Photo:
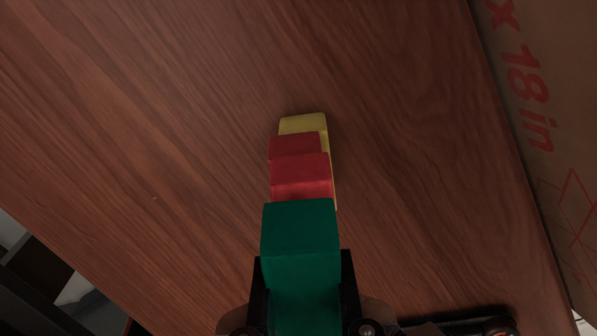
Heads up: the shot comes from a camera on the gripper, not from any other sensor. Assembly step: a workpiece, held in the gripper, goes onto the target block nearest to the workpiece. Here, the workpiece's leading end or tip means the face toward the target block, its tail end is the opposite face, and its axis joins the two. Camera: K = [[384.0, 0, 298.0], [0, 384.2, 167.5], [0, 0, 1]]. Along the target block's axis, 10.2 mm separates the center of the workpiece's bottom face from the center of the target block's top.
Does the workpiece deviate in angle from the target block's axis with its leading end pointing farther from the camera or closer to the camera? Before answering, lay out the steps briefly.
Leading end at (303, 246)
20 mm back along its center line: (305, 284)
If it were straight, that would be at (304, 279)
The difference has a component of 5.1 px farther from the camera
At about 1.75 px/mm, that's 5.1 / 1.75 = 2.9 mm
Its tail end leans asin(2.9 / 20) = 8° that way, so its leading end points closer to the camera
Answer: closer
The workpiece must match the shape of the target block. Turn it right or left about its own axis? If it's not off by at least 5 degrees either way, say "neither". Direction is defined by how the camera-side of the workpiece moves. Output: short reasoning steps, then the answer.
Across its leading end, its midline runs from (272, 249) to (335, 244)
Matched to the target block, that would run from (272, 249) to (335, 243)
So it's rolled about 1° right
Answer: neither
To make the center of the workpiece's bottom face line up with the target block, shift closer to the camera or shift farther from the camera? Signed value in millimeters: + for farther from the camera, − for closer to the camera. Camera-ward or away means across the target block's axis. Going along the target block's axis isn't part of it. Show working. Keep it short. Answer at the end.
Leading end at (303, 246), target block at (307, 235)
Gap along the axis ≈ 10.2 mm
Pushed straight on, it lands at (303, 232)
Its miss has a component of 3.3 px closer to the camera
Scale that way ≈ 1.63 px/mm
Offset = 3.3 / 1.63 = 2.0 mm
Answer: 2.0
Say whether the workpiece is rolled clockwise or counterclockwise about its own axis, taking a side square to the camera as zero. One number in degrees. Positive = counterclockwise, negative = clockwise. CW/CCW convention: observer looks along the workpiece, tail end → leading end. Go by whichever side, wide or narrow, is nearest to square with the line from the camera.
3
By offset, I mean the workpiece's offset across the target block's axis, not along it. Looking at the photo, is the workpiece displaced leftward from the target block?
Yes
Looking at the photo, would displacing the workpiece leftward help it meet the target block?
No
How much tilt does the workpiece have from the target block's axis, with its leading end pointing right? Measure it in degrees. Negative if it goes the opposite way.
-1
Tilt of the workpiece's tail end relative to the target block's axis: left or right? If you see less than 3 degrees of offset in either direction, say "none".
none
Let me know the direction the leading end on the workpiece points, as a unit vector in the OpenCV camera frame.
[-0.03, -0.62, 0.79]
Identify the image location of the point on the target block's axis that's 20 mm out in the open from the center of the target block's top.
(308, 265)
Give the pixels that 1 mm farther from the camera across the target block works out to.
1.6
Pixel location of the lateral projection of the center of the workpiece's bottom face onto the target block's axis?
(307, 250)
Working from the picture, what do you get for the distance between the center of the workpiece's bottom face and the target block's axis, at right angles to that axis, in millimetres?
2.7 mm
